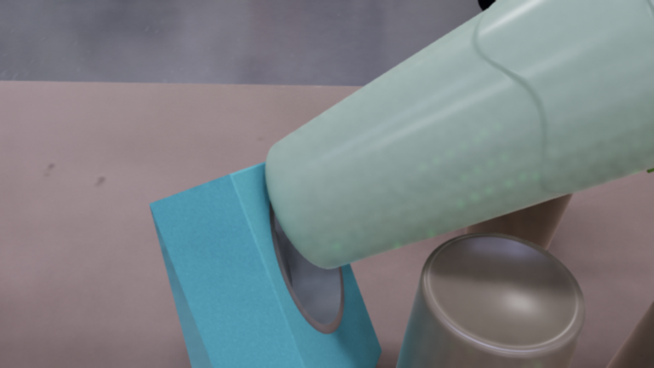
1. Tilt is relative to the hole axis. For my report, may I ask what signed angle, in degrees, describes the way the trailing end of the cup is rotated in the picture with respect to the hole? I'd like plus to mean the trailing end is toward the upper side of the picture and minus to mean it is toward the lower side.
+5°
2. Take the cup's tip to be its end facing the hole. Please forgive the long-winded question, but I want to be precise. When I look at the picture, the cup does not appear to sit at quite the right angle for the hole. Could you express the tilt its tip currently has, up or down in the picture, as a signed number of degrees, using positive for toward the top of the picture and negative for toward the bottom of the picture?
-5°
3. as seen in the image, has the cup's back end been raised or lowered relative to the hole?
it's been raised.
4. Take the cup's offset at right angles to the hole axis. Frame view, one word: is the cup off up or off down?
up
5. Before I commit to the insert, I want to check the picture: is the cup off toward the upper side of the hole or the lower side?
It's off toward the upper side in the picture.
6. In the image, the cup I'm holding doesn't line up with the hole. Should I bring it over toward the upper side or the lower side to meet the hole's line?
lower
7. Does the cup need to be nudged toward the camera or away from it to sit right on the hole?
Away from it
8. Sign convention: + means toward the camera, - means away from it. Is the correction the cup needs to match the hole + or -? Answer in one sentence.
The correction is -.
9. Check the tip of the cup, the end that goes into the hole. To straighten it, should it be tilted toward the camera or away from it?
Toward the camera
